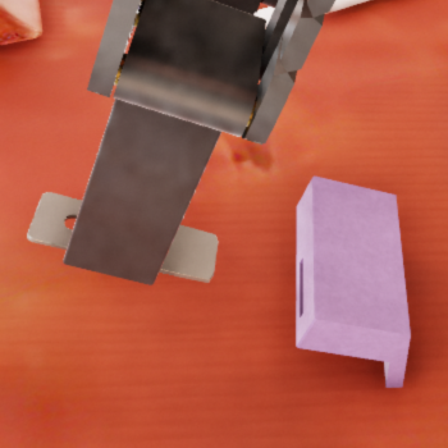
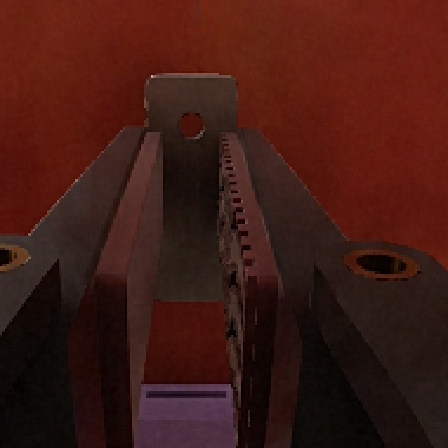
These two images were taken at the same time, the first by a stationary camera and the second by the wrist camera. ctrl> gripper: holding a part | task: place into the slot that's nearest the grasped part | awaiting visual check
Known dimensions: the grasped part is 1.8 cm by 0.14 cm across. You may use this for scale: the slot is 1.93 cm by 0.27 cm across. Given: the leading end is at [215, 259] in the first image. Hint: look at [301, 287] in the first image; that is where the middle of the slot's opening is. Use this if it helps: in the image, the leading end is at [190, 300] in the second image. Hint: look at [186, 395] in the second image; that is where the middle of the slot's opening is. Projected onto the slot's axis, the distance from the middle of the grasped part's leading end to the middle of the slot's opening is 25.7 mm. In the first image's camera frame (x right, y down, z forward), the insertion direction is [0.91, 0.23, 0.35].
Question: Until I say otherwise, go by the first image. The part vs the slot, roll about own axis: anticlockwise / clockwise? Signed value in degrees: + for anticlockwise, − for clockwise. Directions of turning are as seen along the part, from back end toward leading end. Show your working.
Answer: Across its leading end, its midline runs from [212, 282] to [218, 236]
Matched to the slot, that would run from [211, 284] to [219, 234]
So it's rolled about 6° anticlockwise
Answer: 6
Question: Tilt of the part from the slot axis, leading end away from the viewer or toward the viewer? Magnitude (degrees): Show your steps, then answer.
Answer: If it were straight, the part would be seen about 80° from end-on
It's seen about 82° from end-on
Its back end leans 82 - 80 = 2° away from the viewer, so its leading end points toward the viewer
Answer: 2° toward
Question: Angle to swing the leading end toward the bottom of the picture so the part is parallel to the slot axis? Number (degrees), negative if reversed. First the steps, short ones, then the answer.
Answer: Leading end at [215, 259]
30 mm back along its center line: [105, 231]
If it were straight, that would be at [103, 237]
The difference has a component of 6.2 px toward the top of the picture
At about 3.84 px/mm, that's 6.2 / 3.84 = 1.6 mm
Its back end leans asin(1.6 / 30) = 3° that way, so its leading end points toward the bottom of the picture
Answer: -3
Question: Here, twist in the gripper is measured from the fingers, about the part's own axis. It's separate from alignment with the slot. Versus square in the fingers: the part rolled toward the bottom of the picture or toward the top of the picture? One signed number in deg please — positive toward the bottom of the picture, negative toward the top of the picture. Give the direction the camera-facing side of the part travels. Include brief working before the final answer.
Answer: Across its leading end, its midline runs from [212, 282] to [218, 236]
Square in the fingers, that would run from [212, 283] to [218, 236]
So it's rolled about 2° toward the top of the picture
Answer: -2
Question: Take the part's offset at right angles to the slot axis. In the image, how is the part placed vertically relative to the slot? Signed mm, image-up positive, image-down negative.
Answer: +3.3 mm
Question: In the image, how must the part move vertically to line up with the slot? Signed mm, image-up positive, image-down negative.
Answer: -3.3 mm
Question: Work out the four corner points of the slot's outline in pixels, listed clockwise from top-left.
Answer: [302, 257], [303, 313], [299, 318], [299, 262]
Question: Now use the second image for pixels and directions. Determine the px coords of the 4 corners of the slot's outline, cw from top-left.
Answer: [147, 391], [227, 391], [227, 398], [145, 397]
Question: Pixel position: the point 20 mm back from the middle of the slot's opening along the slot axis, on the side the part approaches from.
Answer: [181, 320]
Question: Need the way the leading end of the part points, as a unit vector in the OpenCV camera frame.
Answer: [-0.01, 0.93, 0.37]
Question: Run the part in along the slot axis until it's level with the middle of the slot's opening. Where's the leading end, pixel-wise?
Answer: [196, 400]
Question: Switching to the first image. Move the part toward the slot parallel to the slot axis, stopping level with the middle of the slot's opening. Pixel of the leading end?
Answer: [303, 275]
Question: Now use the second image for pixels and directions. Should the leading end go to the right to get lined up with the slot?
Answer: no
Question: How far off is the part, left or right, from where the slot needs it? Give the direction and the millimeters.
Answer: 2.2 mm right
